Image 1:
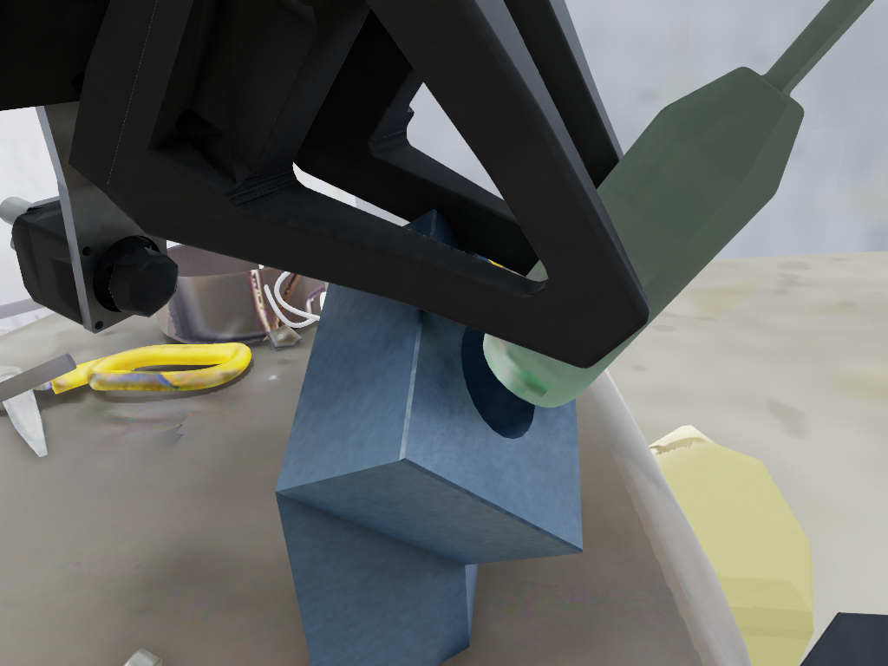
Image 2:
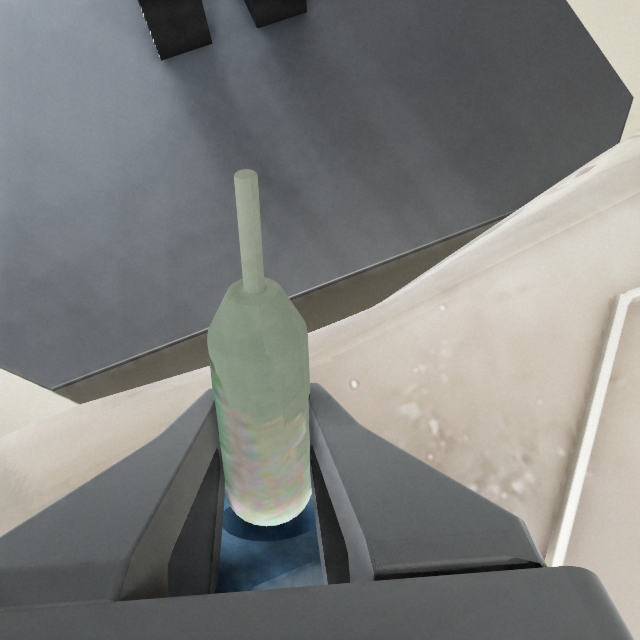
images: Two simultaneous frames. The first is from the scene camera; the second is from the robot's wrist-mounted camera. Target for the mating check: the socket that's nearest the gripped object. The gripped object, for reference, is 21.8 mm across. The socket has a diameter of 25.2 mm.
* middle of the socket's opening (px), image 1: [500, 375]
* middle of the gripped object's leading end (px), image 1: [526, 366]
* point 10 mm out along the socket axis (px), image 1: [543, 361]
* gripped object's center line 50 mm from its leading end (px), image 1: [720, 147]
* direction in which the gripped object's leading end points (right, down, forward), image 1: [-0.46, 0.65, 0.60]
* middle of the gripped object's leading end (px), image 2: [269, 492]
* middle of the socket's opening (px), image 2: [271, 515]
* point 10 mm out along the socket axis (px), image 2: [270, 476]
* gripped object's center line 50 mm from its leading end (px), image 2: [257, 329]
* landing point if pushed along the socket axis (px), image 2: [270, 515]
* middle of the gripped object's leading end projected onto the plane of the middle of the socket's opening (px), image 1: [500, 374]

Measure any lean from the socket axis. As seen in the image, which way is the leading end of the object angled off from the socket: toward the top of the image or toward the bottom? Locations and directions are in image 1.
bottom

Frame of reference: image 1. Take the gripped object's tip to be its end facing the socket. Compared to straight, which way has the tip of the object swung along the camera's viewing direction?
Away from the camera

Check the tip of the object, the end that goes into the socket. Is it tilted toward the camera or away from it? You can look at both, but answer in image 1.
Away from it

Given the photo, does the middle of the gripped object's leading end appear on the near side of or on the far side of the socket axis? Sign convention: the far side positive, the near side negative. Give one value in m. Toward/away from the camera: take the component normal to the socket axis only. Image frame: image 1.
0.0002

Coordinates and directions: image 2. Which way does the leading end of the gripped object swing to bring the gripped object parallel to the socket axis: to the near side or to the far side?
near side

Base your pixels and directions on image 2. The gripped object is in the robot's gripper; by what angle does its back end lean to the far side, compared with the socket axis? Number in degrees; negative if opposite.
-27
